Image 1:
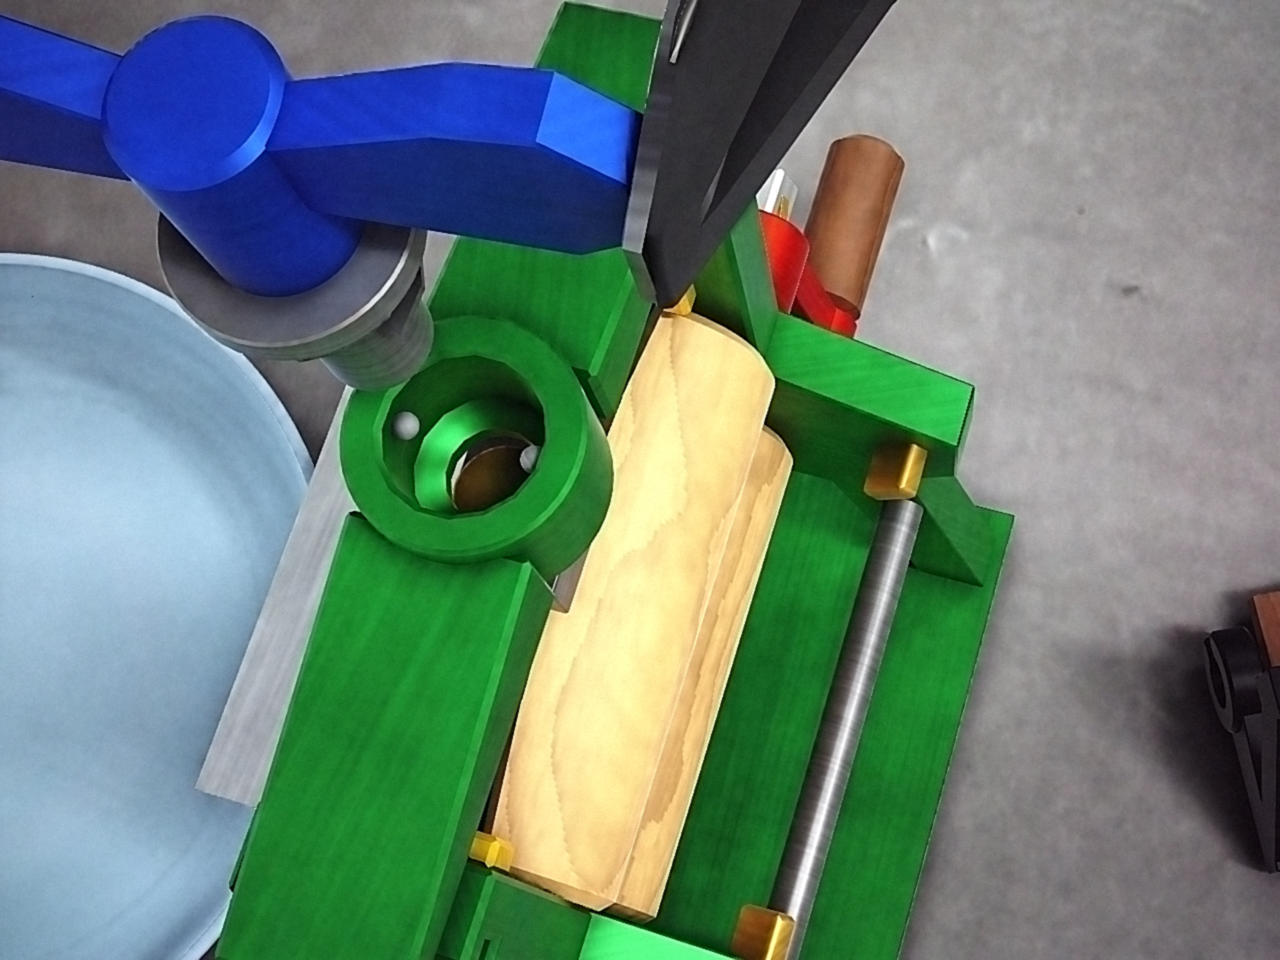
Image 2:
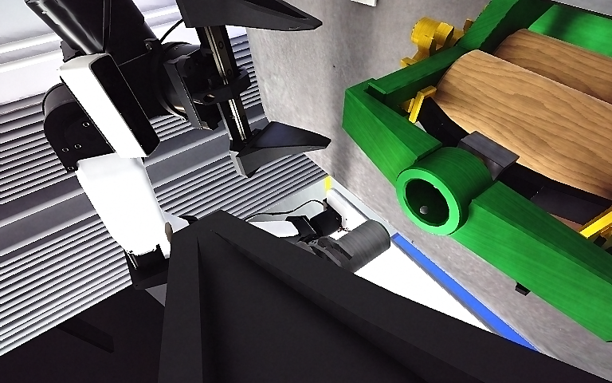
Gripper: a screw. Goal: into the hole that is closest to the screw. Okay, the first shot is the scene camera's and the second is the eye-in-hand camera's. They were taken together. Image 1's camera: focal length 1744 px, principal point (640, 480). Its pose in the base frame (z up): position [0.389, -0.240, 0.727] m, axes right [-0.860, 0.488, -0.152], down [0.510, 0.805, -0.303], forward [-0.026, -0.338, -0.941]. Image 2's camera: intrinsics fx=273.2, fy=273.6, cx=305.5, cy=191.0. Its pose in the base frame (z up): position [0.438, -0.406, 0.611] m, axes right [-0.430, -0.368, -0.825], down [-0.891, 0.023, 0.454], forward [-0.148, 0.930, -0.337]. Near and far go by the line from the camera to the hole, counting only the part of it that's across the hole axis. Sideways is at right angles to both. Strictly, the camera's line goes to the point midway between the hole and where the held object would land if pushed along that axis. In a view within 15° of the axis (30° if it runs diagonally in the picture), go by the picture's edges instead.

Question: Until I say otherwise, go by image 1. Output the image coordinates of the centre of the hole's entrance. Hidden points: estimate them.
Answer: (461, 432)

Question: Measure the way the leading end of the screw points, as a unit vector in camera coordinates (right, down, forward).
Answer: [0.14, 0.28, 0.95]

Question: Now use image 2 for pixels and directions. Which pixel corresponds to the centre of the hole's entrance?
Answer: (424, 202)

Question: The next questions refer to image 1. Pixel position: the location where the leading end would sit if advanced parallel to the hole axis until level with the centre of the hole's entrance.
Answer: (442, 420)

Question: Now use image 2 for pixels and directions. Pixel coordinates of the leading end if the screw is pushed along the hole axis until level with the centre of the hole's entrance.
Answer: (428, 199)

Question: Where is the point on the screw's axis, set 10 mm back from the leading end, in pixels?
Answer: (358, 246)

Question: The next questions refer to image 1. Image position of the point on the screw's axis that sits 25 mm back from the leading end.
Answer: (304, 243)

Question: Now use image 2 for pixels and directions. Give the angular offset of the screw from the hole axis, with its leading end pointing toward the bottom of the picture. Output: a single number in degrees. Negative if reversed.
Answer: 1

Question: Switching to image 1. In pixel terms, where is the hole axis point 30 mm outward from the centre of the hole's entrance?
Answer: (388, 334)

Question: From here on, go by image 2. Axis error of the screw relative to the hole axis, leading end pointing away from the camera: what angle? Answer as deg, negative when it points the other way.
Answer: -1

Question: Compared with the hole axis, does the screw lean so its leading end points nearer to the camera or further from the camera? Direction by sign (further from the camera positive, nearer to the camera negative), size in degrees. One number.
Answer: -1

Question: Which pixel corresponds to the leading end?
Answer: (381, 232)

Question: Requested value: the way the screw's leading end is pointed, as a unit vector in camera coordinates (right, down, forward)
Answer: [0.83, -0.45, 0.32]

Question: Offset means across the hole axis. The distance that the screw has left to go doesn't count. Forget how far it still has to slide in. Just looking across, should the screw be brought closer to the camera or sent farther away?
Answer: farther away

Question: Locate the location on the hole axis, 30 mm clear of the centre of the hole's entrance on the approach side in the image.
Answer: (366, 242)

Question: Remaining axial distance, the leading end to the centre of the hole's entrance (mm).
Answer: 24.5 mm

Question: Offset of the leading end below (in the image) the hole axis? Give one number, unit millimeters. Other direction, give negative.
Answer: -0.1

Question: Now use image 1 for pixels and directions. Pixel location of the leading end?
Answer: (381, 341)

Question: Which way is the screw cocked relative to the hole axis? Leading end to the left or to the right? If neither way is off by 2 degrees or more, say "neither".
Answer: neither
